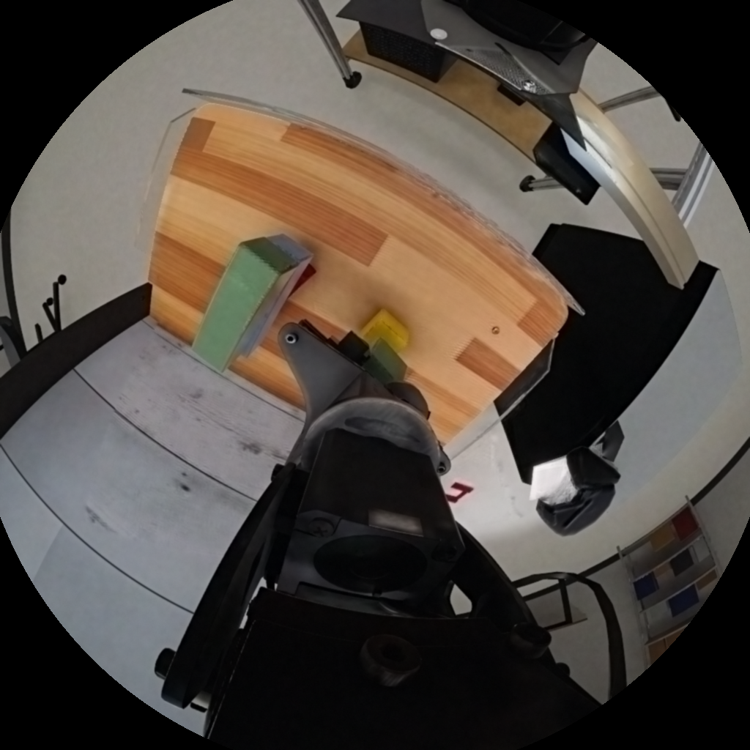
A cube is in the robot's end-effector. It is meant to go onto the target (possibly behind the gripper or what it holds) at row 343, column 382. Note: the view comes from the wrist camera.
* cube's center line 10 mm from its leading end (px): (375, 369)
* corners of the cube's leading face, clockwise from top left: (350, 358), (381, 334), (409, 366), (377, 387)
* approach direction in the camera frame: [0.10, -0.54, 0.84]
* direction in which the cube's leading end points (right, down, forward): [0.24, -0.49, 0.84]
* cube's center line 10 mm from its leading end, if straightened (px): (378, 370)
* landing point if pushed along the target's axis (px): (382, 343)
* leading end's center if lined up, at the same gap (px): (378, 362)
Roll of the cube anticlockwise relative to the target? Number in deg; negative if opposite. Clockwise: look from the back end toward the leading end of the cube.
-5
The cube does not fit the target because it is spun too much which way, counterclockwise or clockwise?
clockwise
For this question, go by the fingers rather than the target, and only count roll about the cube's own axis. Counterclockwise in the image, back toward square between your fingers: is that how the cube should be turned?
Yes
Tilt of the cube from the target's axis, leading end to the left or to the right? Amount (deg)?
9° right
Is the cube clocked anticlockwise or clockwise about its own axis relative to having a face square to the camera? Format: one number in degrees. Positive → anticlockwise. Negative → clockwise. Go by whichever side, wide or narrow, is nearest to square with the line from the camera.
-24
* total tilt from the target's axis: 9°
